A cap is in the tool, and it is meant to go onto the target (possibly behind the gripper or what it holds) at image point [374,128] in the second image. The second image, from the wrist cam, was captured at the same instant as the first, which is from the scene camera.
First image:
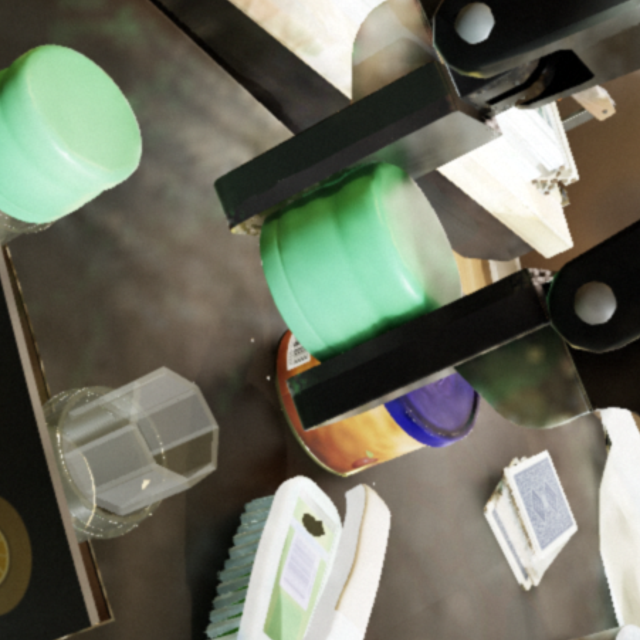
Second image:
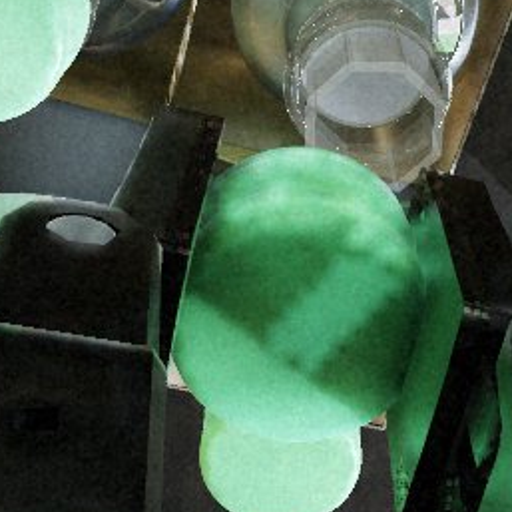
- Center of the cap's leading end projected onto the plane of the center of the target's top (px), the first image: (139, 373)
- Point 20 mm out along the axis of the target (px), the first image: (273, 382)
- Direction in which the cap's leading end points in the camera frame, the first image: [-0.87, 0.38, 0.30]
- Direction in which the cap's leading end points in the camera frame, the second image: [-0.02, -0.33, 0.94]
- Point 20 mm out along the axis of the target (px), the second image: (383, 186)
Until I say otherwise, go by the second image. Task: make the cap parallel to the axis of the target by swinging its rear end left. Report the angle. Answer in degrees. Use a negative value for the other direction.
1
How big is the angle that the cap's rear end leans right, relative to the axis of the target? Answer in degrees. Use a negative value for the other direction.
1
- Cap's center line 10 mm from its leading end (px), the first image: (370, 262)
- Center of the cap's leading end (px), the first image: (311, 290)
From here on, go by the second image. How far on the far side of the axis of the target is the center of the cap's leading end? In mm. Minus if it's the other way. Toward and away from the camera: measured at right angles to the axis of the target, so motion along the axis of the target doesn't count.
1.2
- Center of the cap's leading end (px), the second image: (298, 254)
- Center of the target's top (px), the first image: (176, 425)
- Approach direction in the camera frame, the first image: [-0.85, 0.38, 0.37]
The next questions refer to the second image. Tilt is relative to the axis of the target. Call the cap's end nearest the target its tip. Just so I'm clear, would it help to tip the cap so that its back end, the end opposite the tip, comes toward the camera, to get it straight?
No
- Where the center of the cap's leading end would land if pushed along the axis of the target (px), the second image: (300, 141)
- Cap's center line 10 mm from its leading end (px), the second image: (298, 293)
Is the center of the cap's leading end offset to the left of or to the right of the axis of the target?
Left
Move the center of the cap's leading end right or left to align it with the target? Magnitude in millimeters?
10.3 mm right
